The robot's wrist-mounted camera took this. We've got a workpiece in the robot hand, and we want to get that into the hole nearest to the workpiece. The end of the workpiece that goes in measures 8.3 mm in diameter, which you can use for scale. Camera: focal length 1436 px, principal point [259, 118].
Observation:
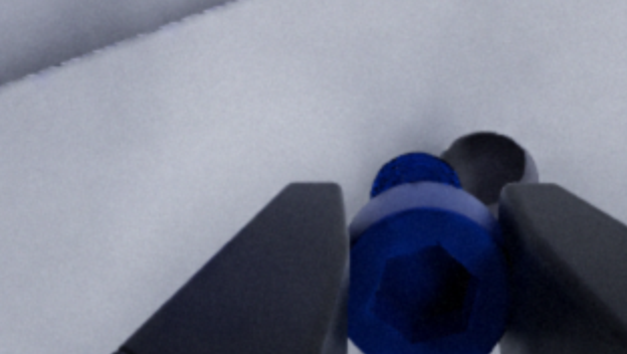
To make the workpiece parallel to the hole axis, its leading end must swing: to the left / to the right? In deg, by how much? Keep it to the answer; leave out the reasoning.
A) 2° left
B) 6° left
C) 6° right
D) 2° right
D
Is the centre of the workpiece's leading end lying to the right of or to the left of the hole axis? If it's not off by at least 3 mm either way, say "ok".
left
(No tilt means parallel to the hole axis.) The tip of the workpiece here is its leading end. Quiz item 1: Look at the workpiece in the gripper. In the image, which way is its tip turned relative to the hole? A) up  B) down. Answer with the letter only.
A
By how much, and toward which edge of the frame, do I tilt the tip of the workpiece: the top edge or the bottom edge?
5° toward the bottom edge
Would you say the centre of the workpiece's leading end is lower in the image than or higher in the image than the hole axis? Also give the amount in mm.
lower, 1.0 mm
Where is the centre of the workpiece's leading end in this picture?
[416, 195]
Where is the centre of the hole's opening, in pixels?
[485, 183]
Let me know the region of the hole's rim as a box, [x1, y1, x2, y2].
[434, 132, 536, 233]
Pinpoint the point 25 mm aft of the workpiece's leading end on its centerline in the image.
[426, 282]
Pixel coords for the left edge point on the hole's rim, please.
[433, 182]
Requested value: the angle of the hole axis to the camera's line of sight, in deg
10°
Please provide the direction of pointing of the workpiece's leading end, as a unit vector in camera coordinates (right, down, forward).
[0.08, -0.20, 0.98]
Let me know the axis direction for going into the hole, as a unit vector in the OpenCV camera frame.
[0.11, -0.12, 0.99]
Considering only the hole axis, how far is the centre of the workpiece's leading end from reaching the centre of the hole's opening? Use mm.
Unclear when looking along the axis: about 0 to 6 mm. A look from the side would help.
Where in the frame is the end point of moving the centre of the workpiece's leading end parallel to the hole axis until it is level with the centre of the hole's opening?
[416, 192]
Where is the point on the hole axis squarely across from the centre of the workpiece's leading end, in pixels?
[486, 185]
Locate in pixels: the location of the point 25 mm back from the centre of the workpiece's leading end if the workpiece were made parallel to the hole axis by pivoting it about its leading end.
[415, 255]
